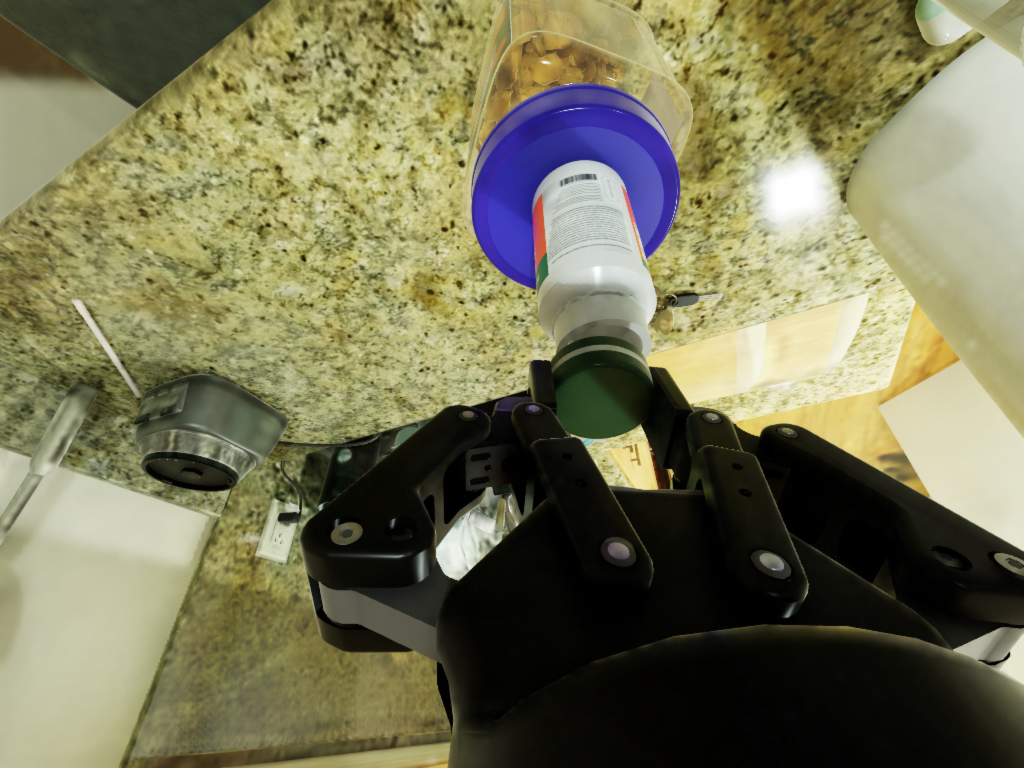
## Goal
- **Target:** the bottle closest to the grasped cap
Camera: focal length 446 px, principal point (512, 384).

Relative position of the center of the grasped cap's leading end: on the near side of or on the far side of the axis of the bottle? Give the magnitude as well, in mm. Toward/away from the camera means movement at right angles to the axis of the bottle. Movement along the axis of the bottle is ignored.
3.0 mm to the near side

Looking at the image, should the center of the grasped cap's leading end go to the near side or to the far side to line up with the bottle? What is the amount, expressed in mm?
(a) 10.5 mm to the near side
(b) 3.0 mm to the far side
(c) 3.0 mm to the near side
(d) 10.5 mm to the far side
b

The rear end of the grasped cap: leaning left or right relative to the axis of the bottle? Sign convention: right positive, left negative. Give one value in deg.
0

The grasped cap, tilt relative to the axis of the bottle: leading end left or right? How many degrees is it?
0 degrees

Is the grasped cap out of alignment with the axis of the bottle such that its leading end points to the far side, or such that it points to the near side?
Far side

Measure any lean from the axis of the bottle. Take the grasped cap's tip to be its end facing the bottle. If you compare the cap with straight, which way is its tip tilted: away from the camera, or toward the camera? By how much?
Away from the camera, 13 degrees

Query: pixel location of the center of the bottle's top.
(603, 352)

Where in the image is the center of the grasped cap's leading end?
(596, 377)

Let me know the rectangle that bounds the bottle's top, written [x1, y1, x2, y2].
[555, 318, 651, 380]

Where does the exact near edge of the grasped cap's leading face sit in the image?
(589, 336)

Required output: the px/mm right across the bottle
2.6

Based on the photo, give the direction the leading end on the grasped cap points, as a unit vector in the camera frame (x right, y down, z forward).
[0.05, -0.66, 0.75]

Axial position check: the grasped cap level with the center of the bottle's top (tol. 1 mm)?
No

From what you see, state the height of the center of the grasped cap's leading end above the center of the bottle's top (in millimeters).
14.1

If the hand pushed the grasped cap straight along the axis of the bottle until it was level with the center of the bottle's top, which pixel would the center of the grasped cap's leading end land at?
(592, 349)

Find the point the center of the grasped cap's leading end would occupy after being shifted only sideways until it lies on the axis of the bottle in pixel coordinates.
(607, 380)
